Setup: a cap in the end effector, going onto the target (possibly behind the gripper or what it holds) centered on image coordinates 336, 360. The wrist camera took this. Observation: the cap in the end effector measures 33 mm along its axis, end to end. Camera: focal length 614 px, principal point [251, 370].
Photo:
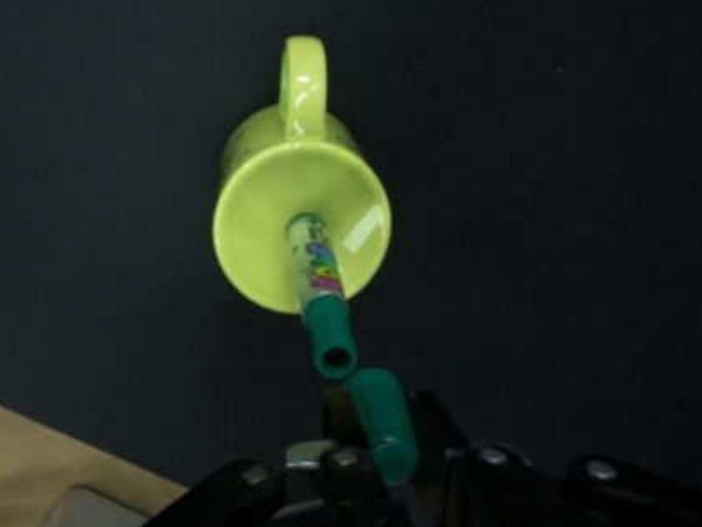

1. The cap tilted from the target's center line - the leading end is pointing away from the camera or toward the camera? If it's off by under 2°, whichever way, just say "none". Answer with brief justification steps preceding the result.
Leading end at [369, 394]
30 mm back along its center line: [388, 457]
If it were straight, that would be at [390, 464]
The difference has a component of 6.8 px toward the camera
At about 3.11 px/mm, that's 6.8 / 3.11 = 2.2 mm
Its back end leans asin(2.2 / 30) = 4° that way, so its leading end points away from the camera
Answer: away
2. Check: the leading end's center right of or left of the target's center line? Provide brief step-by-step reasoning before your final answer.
Leading end at [369, 394], target at [336, 360]
Gap along the axis ≈ 17.1 mm
Pushed straight on, it lands at [360, 362]
Its miss has a component of 22.7 px right
Scale that way ≈ 3.29 px/mm
Offset = 22.7 / 3.29 = 6.9 mm
Answer: right
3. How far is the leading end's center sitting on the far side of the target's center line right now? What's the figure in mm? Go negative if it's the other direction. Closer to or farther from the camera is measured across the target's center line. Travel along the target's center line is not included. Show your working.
Leading end at [369, 394], target at [336, 360]
Gap along the axis ≈ 17.1 mm
Pushed straight on, it lands at [360, 362]
Its miss has a component of 8.0 px away from the camera
Scale that way ≈ 2.74 px/mm
Offset = 8.0 / 2.74 = 2.9 mm
Answer: 2.9
